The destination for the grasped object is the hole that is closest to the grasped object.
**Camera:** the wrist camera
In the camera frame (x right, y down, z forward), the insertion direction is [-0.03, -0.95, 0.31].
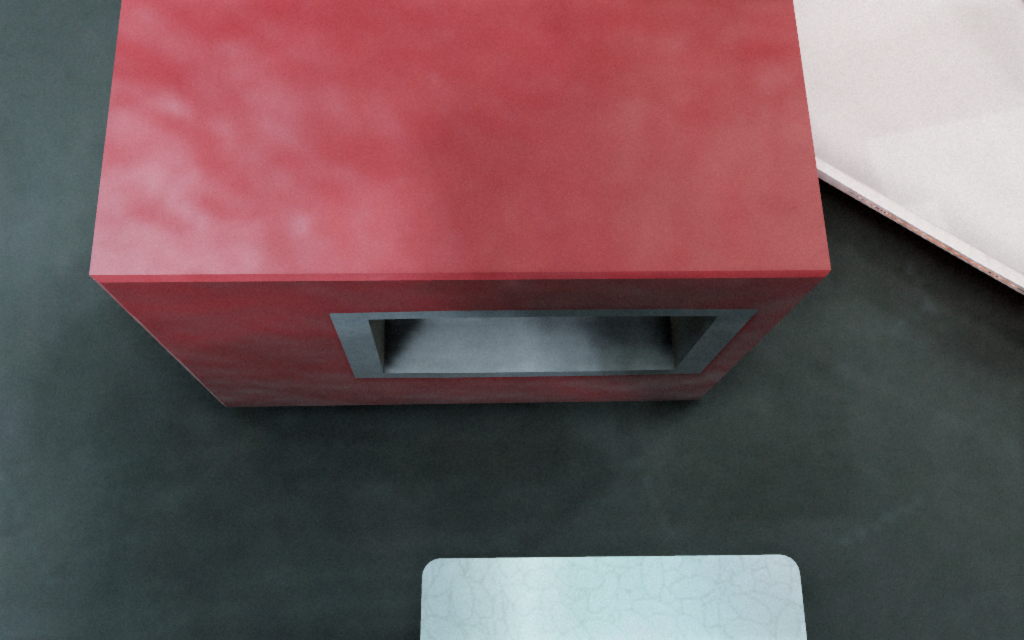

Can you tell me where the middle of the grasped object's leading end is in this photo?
(604, 566)
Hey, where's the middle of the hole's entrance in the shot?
(537, 347)
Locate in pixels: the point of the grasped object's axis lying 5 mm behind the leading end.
(606, 613)
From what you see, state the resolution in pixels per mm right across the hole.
8.0
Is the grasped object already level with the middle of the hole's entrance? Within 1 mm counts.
no
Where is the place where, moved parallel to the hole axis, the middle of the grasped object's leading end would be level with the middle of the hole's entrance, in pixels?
(591, 336)
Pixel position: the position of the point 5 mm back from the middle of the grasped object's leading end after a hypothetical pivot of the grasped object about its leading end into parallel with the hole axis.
(607, 613)
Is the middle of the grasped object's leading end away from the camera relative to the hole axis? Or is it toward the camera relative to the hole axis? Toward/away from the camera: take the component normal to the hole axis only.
toward
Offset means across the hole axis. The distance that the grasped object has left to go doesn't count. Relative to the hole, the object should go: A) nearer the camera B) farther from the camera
B
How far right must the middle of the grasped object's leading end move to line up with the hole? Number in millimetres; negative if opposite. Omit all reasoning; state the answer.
-6.7
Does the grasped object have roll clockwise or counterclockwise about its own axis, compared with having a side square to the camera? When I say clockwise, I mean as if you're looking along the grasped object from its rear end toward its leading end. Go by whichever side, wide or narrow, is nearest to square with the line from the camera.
clockwise
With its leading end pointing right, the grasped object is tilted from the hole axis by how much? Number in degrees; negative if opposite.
1
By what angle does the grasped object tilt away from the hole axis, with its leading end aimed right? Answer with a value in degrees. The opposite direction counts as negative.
1
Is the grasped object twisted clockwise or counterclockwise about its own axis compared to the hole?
counterclockwise
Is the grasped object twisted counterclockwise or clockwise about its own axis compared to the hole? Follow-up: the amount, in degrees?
counterclockwise, 6°
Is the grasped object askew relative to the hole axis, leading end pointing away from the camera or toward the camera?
away
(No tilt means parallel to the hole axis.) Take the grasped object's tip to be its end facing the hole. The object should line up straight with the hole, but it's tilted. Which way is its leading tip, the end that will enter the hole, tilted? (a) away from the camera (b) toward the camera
a
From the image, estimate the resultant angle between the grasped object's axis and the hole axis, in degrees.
3°
